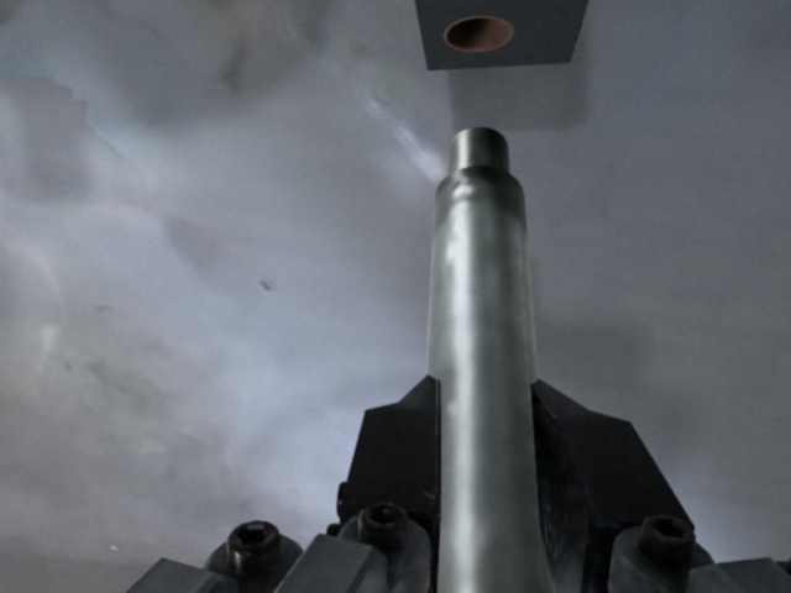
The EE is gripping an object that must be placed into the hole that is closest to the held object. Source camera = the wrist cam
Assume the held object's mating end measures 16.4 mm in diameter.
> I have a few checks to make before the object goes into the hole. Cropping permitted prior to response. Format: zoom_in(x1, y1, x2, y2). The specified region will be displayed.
zoom_in(260, 0, 690, 430)
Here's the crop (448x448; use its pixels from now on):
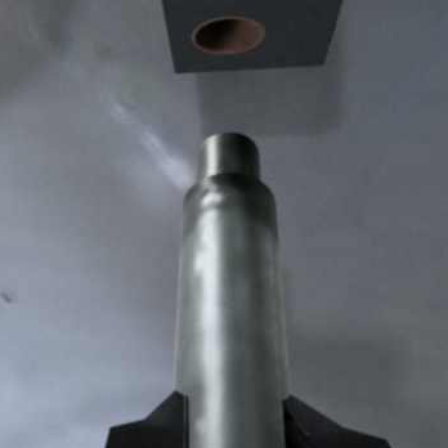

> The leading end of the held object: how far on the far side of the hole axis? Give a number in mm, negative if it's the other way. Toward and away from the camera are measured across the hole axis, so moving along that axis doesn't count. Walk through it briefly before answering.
Leading end at (227, 157), hole at (227, 36)
Gap along the axis ≈ 32.8 mm
Pushed straight in, it lands at (227, 39)
Its miss has a component of 2.9 px further from the camera
Scale that way ≈ 1.91 px/mm
Offset = 2.9 / 1.91 = 1.5 mm
So: 1.5

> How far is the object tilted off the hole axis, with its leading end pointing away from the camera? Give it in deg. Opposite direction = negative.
31

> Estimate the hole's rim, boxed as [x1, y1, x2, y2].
[194, 18, 261, 52]

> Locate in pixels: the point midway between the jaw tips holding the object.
(229, 400)

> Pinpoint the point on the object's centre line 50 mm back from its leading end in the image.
(230, 308)

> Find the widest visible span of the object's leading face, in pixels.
63 px

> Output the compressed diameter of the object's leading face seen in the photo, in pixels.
49 px

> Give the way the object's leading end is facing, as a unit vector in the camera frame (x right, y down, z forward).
[0.07, -0.80, 0.60]

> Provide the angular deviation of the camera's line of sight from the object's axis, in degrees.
40°

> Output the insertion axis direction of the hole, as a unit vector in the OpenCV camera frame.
[0.01, -0.99, 0.10]

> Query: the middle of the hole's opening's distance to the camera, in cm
19.0 cm

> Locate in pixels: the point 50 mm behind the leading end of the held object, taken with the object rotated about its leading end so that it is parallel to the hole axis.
(228, 347)

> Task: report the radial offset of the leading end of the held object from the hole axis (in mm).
1.5 mm

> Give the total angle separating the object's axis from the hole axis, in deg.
31°
